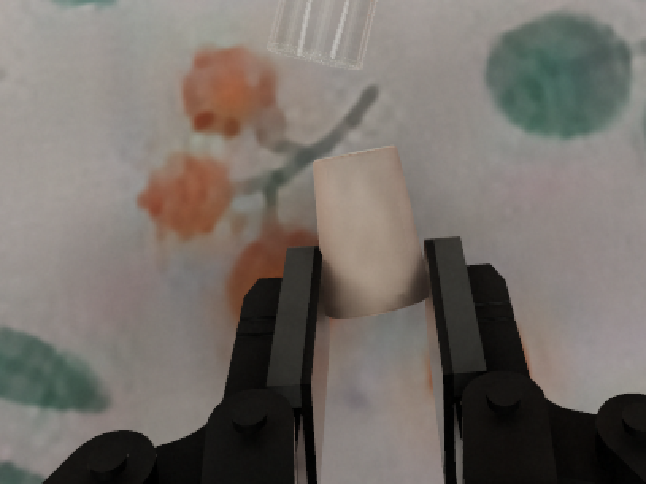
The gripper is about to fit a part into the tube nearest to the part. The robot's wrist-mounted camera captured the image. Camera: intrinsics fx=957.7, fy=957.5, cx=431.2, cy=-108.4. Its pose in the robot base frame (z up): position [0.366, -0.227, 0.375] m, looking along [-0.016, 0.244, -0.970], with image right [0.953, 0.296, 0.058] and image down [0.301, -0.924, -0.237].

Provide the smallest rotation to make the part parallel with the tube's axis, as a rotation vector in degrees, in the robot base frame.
[0, 0, -22]
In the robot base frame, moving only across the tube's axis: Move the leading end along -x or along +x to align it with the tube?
-x
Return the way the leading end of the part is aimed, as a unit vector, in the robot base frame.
[-0.46, 0.89, 0.00]
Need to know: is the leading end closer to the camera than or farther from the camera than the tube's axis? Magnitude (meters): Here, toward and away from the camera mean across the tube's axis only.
Unclear from this view: probably between 0.0190 m closer and 0.0030 m farther. A closer look or another angle would help.
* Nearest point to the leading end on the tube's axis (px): (295, 138)
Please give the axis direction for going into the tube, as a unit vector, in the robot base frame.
[-0.10, 1.00, 0.00]
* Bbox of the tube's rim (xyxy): [272, 50, 355, 69]
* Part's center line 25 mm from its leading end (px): (376, 293)
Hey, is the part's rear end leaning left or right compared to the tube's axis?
Right
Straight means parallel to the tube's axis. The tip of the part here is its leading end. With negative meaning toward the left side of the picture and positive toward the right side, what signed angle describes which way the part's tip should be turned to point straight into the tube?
+22°
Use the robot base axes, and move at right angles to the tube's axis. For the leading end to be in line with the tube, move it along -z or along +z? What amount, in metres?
Unclear from this view: probably between 0.0160 m -z and 0.0010 m -z. A closer look or another angle would help.
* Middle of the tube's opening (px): (314, 59)
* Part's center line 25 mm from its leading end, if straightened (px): (323, 293)
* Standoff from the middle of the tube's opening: 0.0157 m
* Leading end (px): (354, 152)
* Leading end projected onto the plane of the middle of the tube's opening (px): (373, 69)
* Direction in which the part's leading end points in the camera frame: [-0.18, -0.96, 0.23]
